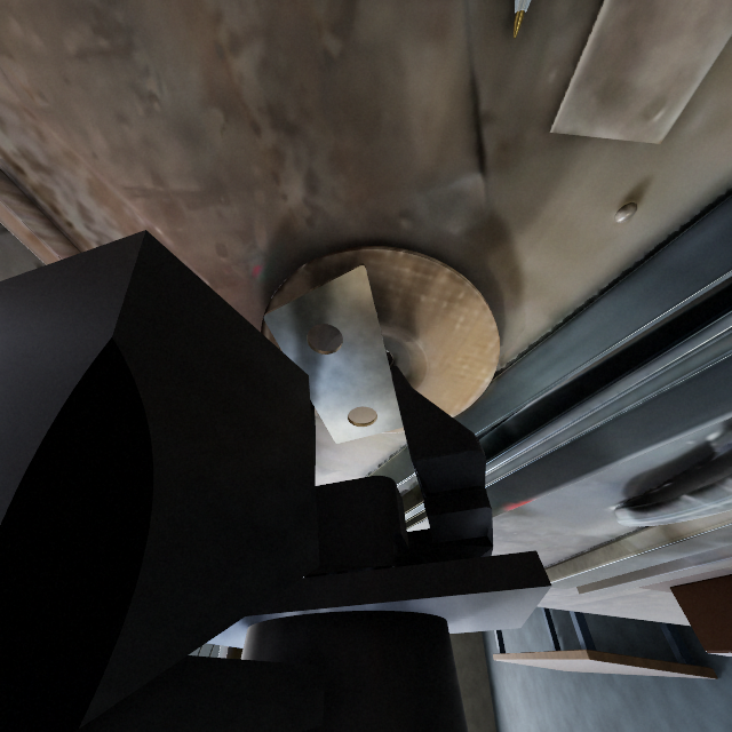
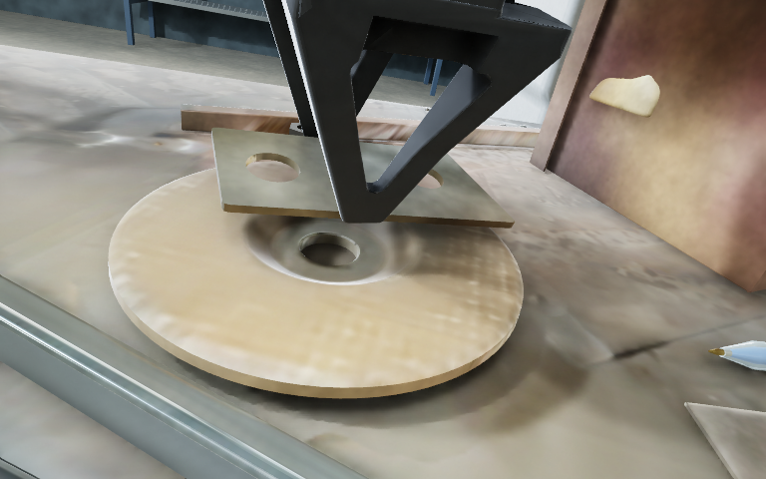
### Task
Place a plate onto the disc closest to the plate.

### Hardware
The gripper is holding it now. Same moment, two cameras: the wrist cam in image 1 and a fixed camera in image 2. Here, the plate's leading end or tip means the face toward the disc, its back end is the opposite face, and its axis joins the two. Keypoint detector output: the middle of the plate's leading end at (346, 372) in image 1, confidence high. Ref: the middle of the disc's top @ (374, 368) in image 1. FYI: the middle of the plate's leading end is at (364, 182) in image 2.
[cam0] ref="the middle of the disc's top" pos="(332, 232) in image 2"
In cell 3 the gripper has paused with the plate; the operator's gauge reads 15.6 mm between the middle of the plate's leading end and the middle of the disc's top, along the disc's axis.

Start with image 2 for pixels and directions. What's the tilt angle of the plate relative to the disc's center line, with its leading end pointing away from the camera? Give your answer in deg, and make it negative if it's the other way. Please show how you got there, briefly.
If it were straight, the plate would be seen about 67° from end-on
It's seen about 59° from end-on
Its back end leans 67 - 59 = 8° toward the camera, so its leading end points away from the camera
=> 8

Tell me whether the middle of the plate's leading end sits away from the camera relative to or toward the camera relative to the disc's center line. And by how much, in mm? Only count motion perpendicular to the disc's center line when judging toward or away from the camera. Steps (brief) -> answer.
Image 2: leading end at (364, 182), disc at (332, 232)
Image 1: leading end at (346, 372), disc at (374, 368)
Let g be the gap along the axis, d the offset away from image 2's camera, and s the offset to the right in image 2
s ≈ 9.0 mm
In image 2 it looks 20.9 mm out along the axis: 0.87 g + 0.49 d - 0.01 s = 20.9
In image 1 it looks -15.3 mm across the axis (right is positive): -1.0 d - 0.01 s = -15.3
Solving: g = 15.6 mm, d = 15.2 mm
=> Away, 15.2 mm

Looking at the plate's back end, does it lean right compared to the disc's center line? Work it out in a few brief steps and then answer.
Leading end at (364, 182)
10 mm back along its center line: (371, 159)
If it were straight, that would be at (368, 157)
The difference has a component of 2.7 px right
At about 2.68 px/mm, that's 2.7 / 2.68 = 1.0 mm
Its back end leans asin(1.0 / 10) = 6° that way, so its leading end points left
=> Yes
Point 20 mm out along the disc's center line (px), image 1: (371, 392)
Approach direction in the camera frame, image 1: [0.11, -0.67, 0.73]
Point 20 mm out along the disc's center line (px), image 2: (339, 183)
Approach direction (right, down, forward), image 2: [-0.17, 0.85, 0.49]
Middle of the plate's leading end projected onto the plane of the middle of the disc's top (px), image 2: (358, 217)
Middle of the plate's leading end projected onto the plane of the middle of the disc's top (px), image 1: (351, 354)
